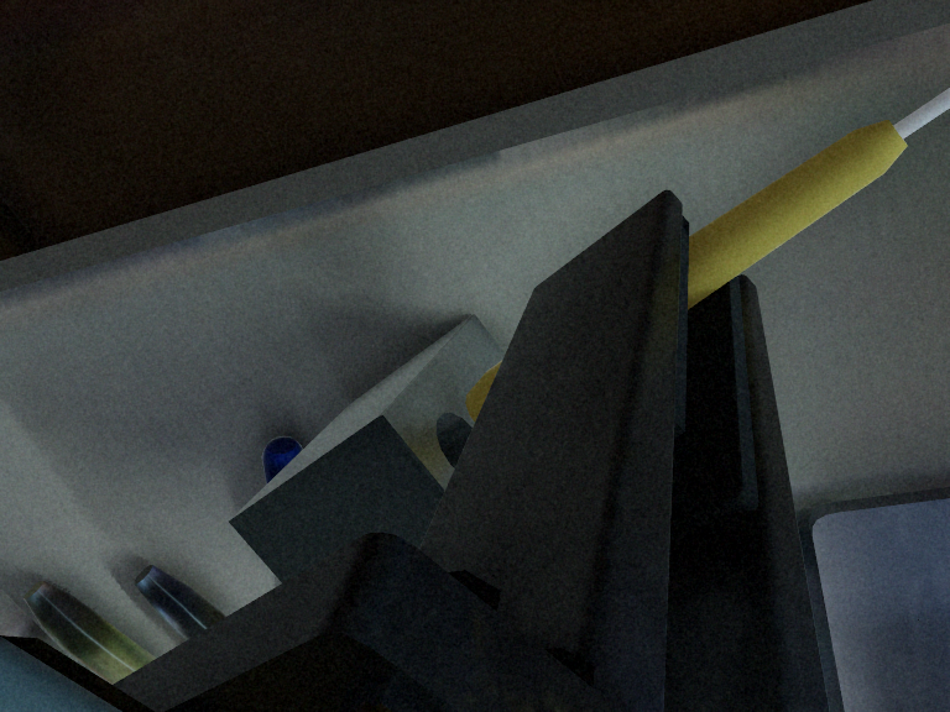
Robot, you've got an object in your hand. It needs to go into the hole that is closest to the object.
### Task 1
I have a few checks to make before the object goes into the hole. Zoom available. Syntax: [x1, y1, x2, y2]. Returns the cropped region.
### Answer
[380, 340, 590, 550]
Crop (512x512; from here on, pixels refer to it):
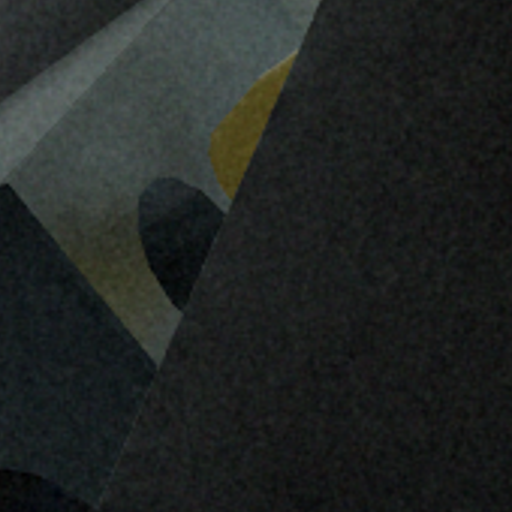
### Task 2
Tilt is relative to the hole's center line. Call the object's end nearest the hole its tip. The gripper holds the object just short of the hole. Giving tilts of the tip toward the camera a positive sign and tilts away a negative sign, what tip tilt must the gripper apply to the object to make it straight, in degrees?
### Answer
+7°
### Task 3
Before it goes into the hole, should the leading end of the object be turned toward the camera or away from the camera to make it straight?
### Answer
toward
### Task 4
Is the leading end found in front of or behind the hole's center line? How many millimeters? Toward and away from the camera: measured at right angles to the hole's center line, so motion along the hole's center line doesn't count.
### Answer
3.8 mm behind
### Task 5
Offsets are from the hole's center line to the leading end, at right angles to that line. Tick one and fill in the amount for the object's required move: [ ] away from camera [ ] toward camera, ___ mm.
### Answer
Toward camera, 3.8 mm
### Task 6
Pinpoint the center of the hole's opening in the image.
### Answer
x=201, y=257
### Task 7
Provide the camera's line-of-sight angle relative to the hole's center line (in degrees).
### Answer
59
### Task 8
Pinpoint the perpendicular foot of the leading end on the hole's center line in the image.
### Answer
x=239, y=233
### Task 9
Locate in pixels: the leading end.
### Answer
x=234, y=181
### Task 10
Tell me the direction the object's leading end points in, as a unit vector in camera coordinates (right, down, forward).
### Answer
[-0.67, 0.49, 0.55]
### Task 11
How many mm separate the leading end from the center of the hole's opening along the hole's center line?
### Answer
4.2 mm
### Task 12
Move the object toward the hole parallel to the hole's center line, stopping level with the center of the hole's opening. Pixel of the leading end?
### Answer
x=197, y=205
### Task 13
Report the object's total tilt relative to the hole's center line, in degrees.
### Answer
7
